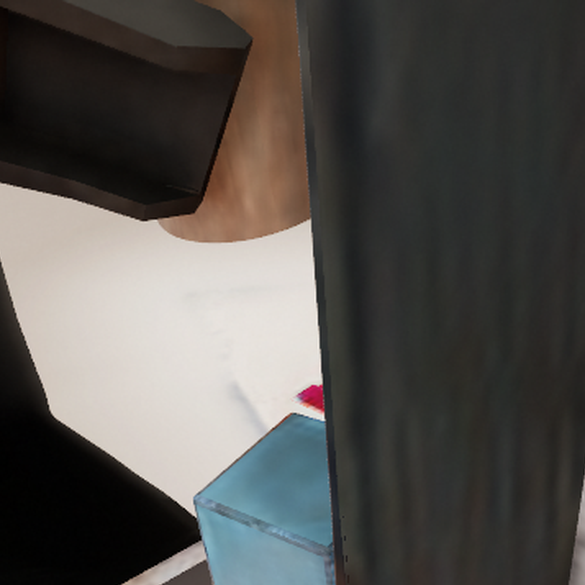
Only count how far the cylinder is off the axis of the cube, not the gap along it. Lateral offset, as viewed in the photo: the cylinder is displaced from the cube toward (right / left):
Left
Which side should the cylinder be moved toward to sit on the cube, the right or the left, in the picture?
right
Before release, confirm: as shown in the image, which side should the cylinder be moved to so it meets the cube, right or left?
Right
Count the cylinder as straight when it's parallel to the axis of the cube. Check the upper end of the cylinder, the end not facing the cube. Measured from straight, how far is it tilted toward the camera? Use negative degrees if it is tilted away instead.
5°
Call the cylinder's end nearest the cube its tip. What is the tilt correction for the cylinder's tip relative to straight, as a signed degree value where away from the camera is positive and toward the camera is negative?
-5°
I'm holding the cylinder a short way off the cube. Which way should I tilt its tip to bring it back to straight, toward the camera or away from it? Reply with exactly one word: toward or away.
toward
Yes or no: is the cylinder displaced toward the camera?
No
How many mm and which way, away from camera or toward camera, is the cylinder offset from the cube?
9.1 mm away from the camera.
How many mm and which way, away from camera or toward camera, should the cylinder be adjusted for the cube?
9.1 mm toward the camera.
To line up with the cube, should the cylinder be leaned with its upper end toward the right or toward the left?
Its upper end should be leaned toward the right.
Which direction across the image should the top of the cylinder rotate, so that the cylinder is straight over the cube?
Right
